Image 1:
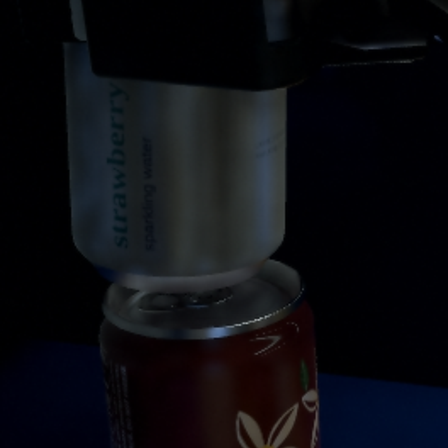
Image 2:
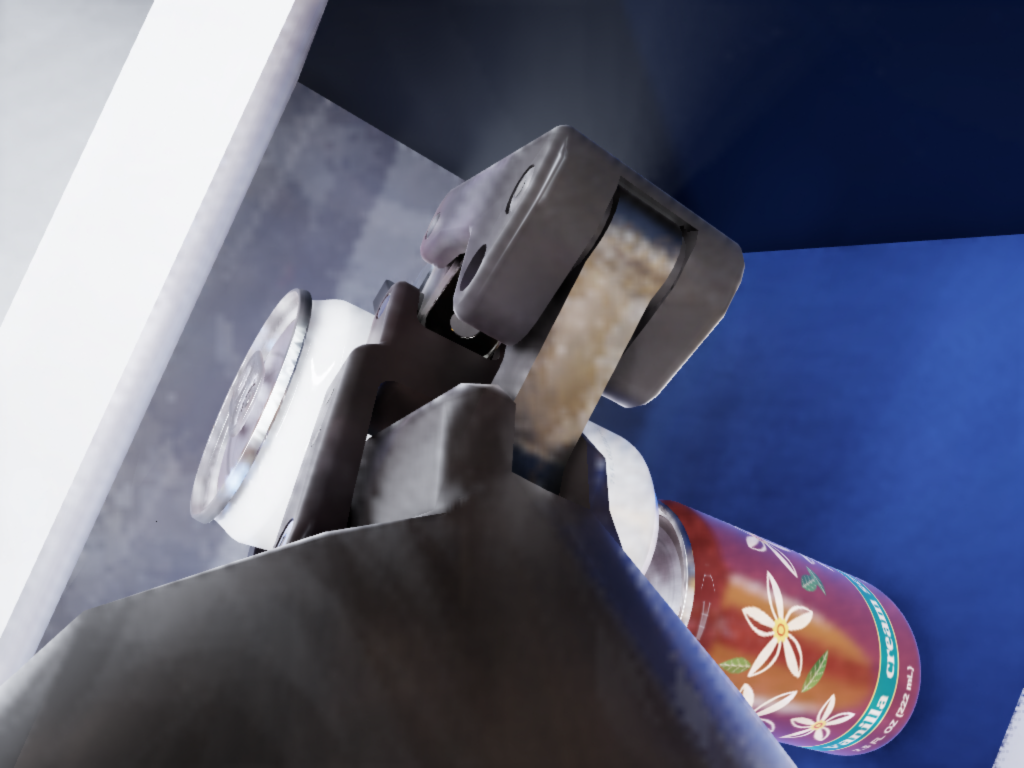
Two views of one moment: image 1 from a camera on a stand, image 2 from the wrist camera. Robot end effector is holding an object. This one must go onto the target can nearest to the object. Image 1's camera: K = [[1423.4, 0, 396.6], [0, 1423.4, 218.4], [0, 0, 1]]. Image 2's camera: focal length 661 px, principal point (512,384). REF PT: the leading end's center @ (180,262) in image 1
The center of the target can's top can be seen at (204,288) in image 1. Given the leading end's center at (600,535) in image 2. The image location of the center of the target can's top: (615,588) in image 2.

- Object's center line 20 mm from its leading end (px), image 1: (179,193)
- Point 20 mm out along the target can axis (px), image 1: (198,218)
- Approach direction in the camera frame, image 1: [0.03, 0.94, 0.34]
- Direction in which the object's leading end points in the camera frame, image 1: [-0.04, 0.94, 0.34]
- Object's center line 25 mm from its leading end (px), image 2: (533,509)
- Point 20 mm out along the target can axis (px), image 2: (557,569)
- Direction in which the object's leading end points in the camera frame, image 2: [0.79, 0.39, 0.47]
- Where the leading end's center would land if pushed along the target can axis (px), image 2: (606,537)
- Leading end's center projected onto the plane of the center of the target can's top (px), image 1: (181,270)

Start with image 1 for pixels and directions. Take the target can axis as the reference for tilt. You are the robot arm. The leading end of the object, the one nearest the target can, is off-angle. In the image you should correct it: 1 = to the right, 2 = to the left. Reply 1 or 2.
1

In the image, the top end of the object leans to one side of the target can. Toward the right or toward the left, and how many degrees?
Toward the right, 3.7°

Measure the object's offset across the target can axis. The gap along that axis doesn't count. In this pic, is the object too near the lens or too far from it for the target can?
Too far

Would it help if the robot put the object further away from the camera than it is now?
No

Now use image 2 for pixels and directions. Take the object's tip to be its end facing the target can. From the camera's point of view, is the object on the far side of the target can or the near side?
The far side

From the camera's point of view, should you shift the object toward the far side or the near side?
The near side
